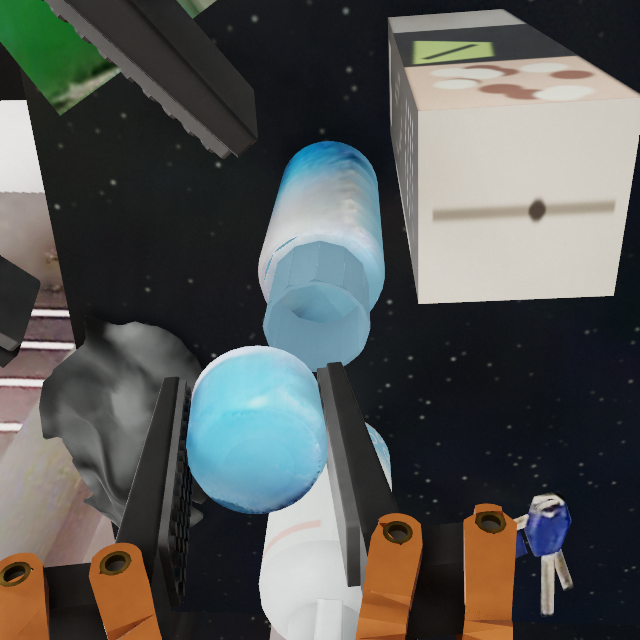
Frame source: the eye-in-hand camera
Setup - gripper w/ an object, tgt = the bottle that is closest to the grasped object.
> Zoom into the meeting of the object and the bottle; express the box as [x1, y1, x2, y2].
[160, 260, 470, 570]
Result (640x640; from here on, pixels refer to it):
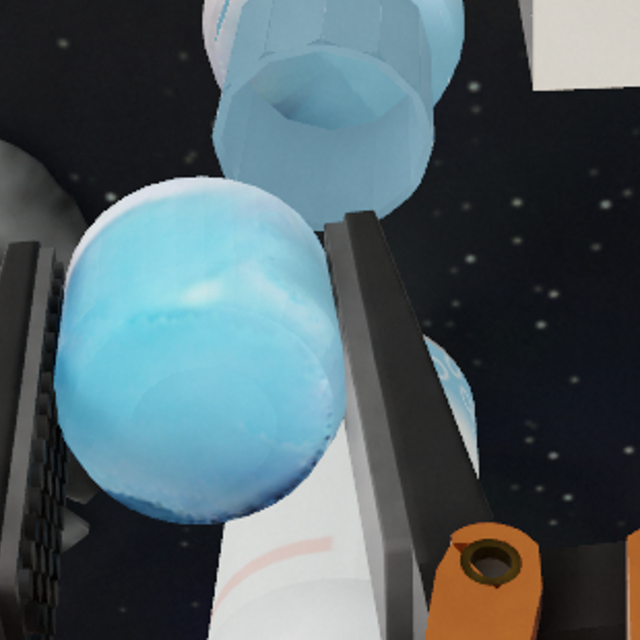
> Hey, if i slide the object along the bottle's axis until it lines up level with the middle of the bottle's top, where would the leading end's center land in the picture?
[212, 234]
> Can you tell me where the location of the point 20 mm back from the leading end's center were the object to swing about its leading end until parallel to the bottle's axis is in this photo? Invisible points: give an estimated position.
[181, 388]
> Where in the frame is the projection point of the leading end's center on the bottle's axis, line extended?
[316, 200]
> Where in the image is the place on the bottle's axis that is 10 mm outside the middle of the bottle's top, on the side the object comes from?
[318, 177]
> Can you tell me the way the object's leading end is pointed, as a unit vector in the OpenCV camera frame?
[-0.10, -0.40, 0.91]
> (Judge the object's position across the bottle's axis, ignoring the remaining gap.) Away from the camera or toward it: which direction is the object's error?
Away from the camera.
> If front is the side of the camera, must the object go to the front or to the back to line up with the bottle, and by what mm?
To the front, 19.7 mm.
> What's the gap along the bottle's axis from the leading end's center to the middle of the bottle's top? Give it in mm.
15.9 mm
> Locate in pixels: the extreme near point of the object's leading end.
[213, 177]
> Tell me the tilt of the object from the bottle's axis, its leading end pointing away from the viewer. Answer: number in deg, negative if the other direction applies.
8
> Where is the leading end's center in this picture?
[199, 296]
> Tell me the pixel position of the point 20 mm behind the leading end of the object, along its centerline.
[202, 373]
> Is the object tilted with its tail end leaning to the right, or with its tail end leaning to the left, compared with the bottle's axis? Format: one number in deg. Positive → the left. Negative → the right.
-7
